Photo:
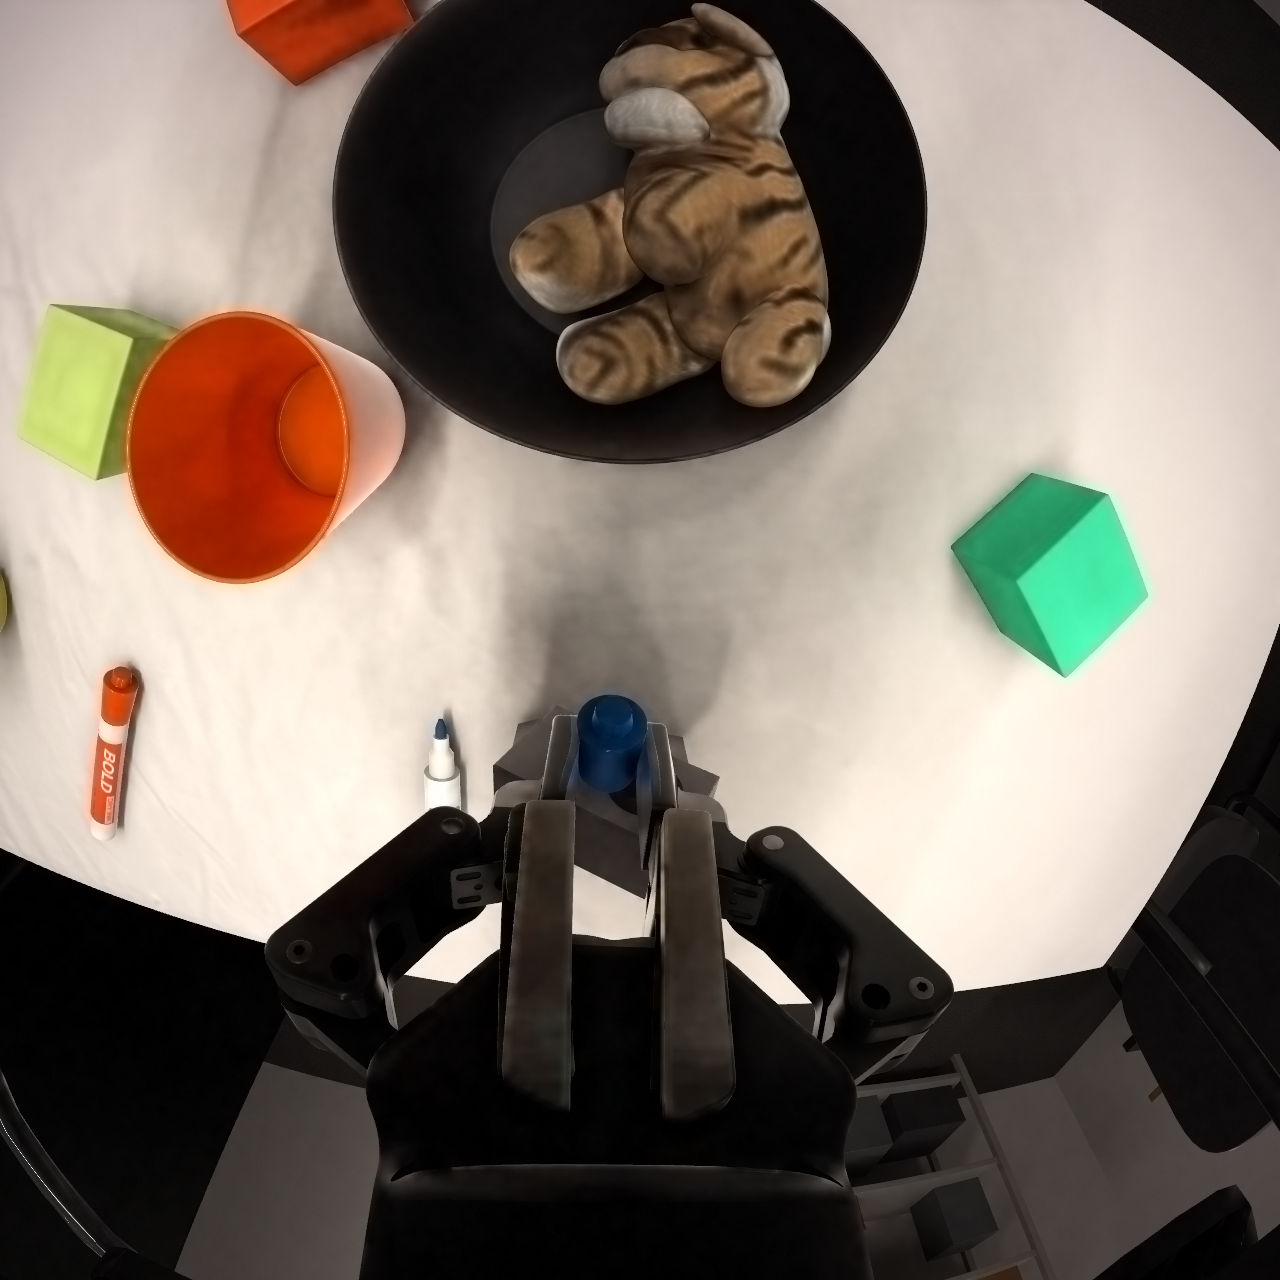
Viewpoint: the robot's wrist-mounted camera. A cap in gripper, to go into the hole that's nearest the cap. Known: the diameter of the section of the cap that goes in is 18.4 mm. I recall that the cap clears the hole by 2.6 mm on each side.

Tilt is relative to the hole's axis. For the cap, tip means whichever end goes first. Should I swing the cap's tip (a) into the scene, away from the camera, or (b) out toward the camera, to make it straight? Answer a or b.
b
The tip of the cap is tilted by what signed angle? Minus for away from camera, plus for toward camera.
-14°
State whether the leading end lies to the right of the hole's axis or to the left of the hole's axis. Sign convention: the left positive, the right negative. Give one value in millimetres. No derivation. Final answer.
12.3
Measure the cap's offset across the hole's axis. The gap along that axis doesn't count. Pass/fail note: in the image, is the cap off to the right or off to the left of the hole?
Off to the left
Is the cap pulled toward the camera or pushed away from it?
pulled
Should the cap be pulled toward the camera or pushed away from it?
pushed
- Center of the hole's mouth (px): x=645, y=787
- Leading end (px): x=606, y=768
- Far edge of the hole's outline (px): x=648, y=761
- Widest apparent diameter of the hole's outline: 77 px
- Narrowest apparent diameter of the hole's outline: 55 px
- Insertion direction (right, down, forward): [-0.13, 0.83, 0.55]
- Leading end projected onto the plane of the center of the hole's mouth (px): x=604, y=787
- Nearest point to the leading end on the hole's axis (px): x=648, y=769
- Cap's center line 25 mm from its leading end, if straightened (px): x=616, y=703
